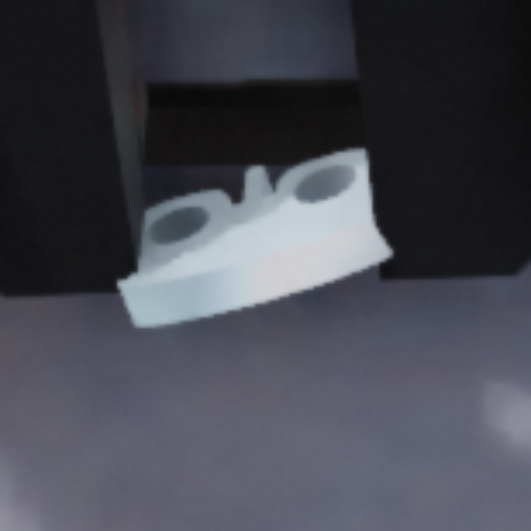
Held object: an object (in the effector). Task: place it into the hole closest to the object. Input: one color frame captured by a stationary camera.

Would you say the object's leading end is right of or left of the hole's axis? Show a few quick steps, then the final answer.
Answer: Leading end at (263, 186), hole at (298, 122)
Gap along the axis ≈ 8.0 mm
Pushed straight in, it lands at (267, 121)
Its miss has a component of 30.5 px left
Scale that way ≈ 14.84 px/mm
Offset = 30.5 / 14.84 = 2.1 mm
=> Left

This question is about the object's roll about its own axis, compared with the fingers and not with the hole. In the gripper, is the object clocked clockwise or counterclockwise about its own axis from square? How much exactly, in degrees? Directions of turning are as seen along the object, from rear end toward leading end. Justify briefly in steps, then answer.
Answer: Across its leading end, its midline runs from (166, 213) to (361, 158)
Square in the fingers, that would run from (160, 190) to (367, 182)
So it's rolled about 15° counterclockwise
=> Counterclockwise, 15°

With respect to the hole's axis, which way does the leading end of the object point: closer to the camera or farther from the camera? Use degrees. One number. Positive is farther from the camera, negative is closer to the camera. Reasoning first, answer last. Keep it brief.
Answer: If it were straight, the object would be seen about 33° from end-on
It's seen about 30° from end-on
Its rear end leans 33 - 30 = 3° closer to the camera, so its leading end points farther from the camera
=> 3

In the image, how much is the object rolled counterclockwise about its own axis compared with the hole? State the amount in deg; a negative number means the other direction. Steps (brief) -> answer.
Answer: Across its leading end, its midline runs from (166, 213) to (361, 158)
Matched to the hole, that would run from (159, 187) to (367, 185)
So it's rolled about 17° counterclockwise
=> 17

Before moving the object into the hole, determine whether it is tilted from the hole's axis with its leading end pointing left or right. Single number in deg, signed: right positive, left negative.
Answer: 1

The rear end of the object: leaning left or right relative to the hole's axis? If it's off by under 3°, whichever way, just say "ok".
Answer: ok
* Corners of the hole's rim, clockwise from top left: (136, 82), (455, 78), (457, 163), (142, 166)
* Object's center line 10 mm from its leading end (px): (256, 263)
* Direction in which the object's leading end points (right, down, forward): [0.01, -0.55, 0.83]
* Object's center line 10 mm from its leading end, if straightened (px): (258, 271)
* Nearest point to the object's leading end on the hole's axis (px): (294, 188)
